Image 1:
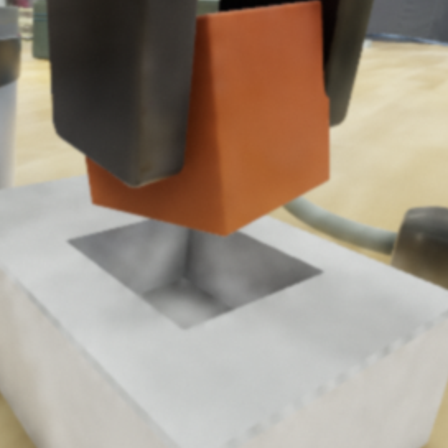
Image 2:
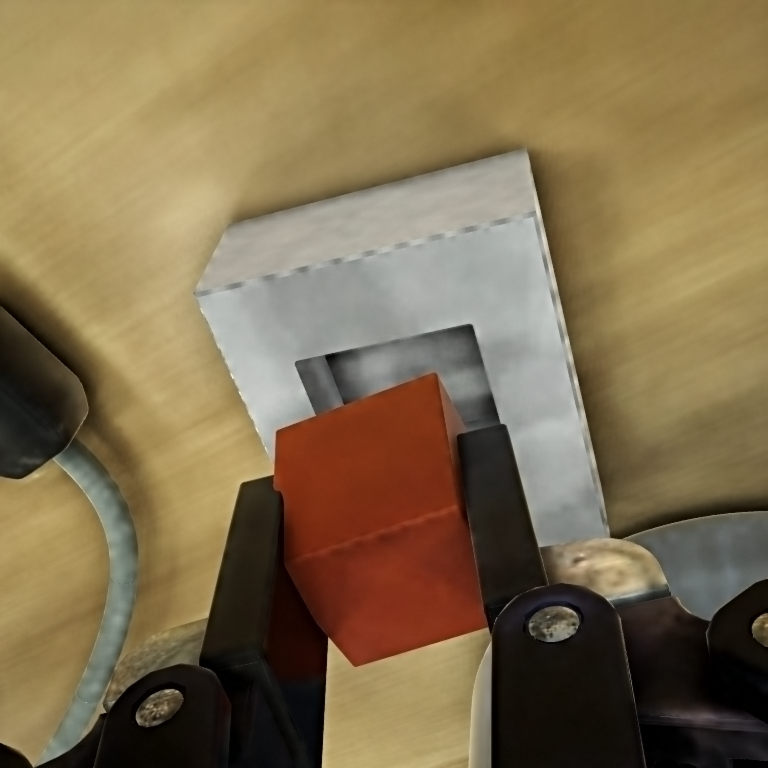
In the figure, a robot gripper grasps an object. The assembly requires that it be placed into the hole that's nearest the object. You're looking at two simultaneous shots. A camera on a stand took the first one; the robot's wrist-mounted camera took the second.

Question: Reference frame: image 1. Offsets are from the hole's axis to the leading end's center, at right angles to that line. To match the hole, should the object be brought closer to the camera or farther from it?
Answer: Closer

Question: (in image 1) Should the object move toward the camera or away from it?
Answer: toward

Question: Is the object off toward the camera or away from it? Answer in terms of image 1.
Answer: away

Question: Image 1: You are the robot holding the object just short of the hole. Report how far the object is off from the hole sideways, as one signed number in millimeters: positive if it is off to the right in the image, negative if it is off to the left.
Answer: +2 mm

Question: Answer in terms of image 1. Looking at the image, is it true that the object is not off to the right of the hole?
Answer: No

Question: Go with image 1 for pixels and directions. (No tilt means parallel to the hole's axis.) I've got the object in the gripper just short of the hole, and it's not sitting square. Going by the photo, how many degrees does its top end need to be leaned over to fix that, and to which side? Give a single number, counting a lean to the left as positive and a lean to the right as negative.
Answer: -10°

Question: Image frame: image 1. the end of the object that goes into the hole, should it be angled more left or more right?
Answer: left

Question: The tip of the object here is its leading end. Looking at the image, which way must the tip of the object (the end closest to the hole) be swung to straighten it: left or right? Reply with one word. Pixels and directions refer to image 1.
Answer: left
